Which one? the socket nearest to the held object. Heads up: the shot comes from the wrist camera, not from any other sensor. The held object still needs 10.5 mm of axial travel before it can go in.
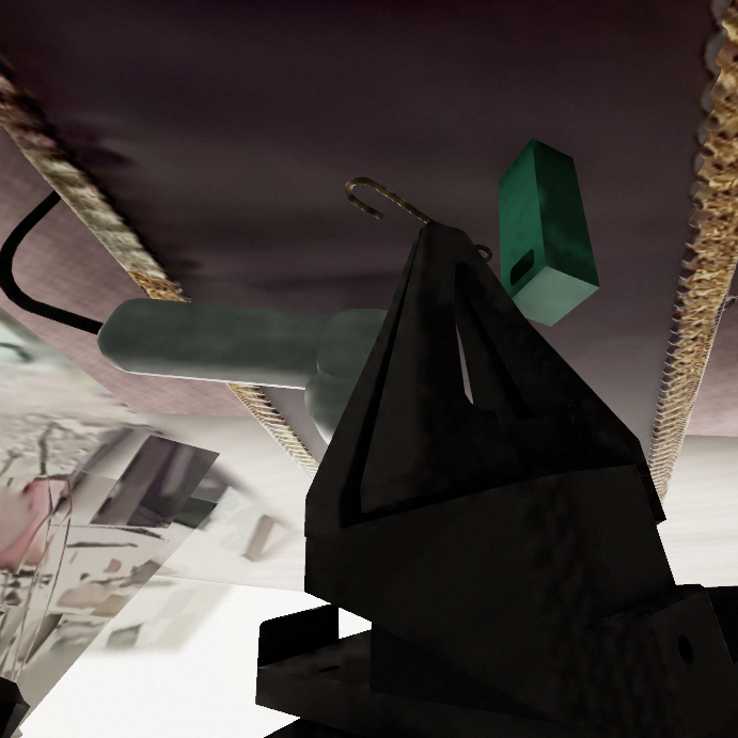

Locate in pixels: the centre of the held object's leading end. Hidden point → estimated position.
(489, 260)
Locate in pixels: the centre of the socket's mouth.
(521, 267)
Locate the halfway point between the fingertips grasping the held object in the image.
(441, 230)
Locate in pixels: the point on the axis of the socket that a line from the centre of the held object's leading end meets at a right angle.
(493, 256)
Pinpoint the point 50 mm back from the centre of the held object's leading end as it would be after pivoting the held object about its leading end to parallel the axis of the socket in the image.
(340, 202)
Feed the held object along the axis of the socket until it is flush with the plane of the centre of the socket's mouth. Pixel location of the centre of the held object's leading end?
(517, 271)
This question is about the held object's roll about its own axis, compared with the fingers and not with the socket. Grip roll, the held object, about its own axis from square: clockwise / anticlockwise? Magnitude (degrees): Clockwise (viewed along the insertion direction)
Clockwise, 1 degree
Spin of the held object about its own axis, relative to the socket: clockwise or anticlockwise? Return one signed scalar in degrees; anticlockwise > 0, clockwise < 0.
-2
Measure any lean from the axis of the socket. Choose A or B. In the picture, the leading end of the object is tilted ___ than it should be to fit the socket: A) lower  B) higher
A
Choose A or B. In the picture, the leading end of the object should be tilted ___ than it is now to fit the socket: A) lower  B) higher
B
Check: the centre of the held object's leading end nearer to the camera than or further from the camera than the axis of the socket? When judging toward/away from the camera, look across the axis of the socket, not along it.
Further
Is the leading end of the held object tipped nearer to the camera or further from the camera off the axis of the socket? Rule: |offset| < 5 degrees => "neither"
neither
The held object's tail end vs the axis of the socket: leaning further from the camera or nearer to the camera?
Nearer
